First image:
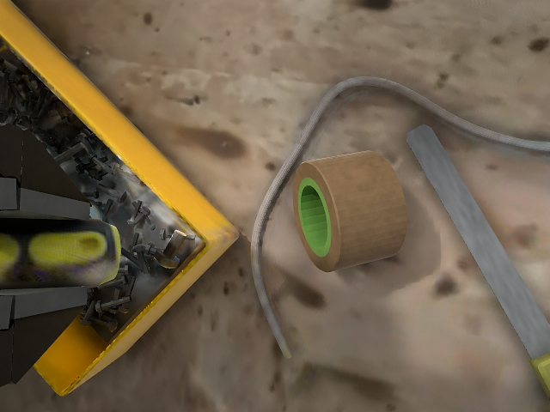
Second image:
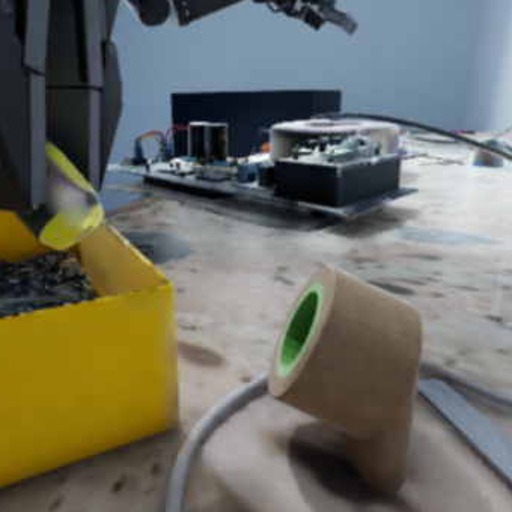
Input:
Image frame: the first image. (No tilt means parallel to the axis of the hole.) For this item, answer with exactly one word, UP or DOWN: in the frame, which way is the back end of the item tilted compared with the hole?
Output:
UP
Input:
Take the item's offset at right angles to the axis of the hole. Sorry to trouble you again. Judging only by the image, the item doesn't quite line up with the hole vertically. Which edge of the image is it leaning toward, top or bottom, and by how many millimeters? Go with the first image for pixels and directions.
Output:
Top, 2.2 mm
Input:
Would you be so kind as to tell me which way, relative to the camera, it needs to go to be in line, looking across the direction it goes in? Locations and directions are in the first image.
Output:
Toward the camera
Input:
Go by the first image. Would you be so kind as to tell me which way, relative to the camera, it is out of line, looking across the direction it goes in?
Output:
Away from the camera
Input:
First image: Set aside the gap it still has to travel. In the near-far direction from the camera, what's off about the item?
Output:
It's too far from the camera.
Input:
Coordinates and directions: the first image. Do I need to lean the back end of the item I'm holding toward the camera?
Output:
No.
